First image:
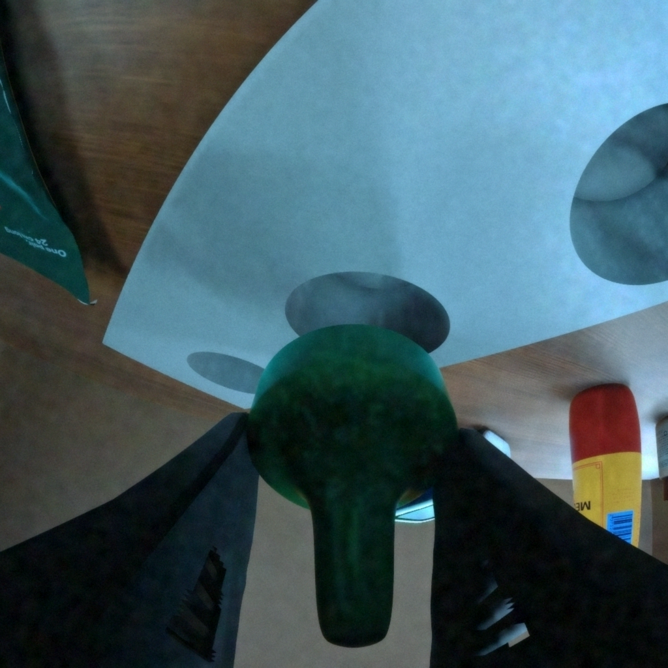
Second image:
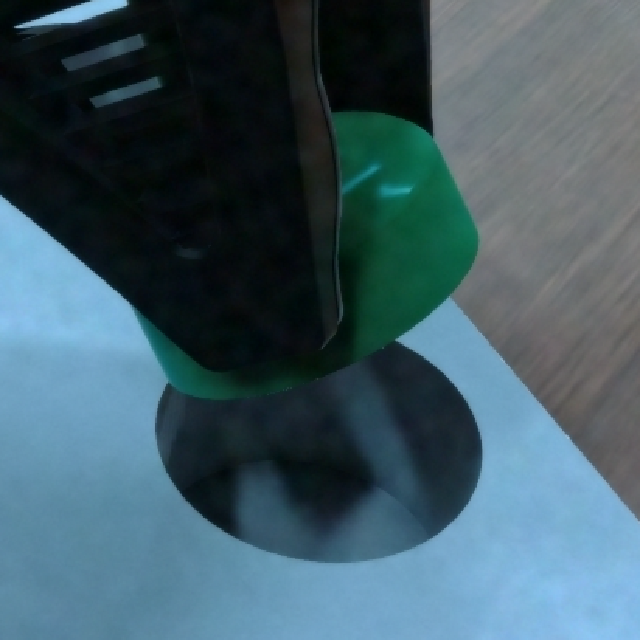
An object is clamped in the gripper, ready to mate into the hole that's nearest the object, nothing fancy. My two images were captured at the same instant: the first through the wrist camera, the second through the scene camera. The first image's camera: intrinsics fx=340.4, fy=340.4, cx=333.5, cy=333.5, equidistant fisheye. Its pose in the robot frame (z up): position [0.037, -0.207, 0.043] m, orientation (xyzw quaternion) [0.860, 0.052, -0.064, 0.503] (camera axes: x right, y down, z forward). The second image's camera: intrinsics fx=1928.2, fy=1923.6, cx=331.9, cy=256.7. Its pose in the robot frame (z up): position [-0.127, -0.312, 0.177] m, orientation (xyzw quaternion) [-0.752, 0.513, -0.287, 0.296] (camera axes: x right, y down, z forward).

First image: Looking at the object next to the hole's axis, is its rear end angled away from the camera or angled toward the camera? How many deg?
34° toward
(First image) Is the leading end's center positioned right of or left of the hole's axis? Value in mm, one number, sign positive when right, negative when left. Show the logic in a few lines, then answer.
Leading end at [351, 410], hole at [366, 326]
Gap along the axis ≈ 23.0 mm
Pushed straight in, it lands at [364, 320]
Its miss has a component of 2.5 px left
Scale that way ≈ 4.03 px/mm
Offset = 2.5 / 4.03 = 0.6 mm
So: -0.6
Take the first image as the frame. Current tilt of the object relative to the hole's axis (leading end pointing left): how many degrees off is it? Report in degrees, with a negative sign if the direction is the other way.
6
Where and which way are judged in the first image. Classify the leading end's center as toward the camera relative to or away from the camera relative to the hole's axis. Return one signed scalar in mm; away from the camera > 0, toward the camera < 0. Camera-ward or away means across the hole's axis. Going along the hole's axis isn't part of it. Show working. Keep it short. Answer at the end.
The first image: leading end at [351, 410], hole at [366, 326]
The second image: leading end at [320, 298], hole at [320, 433]
Let g be the gap along the axis, d the offset away from the first image's camera, and s the offset to the right in the first image
s ≈ -0.6 mm
In the first image it looks 18.2 mm out along the axis: 0.86 g + 0.52 d = 18.2
In the second image it looks -2.9 mm across the axis (right is positive): 0.99 d + 0.15 s = -2.9
Solving: g = 22.9 mm, d = -2.8 mm
So: -2.8
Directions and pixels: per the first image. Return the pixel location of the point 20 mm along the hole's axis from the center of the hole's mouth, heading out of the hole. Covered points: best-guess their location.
[355, 401]
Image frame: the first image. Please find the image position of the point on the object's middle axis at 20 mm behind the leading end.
[352, 483]
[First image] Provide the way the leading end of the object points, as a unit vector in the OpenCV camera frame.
[0.03, -0.44, 0.90]
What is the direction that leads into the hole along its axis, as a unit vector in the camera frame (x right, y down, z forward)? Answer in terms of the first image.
[0.16, -0.86, 0.49]
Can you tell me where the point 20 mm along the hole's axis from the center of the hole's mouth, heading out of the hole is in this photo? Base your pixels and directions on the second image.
[340, 320]
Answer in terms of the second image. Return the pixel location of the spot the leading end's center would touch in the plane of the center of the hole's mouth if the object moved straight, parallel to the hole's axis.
[297, 430]
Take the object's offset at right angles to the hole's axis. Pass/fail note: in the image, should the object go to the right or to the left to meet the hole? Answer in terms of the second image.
To the right
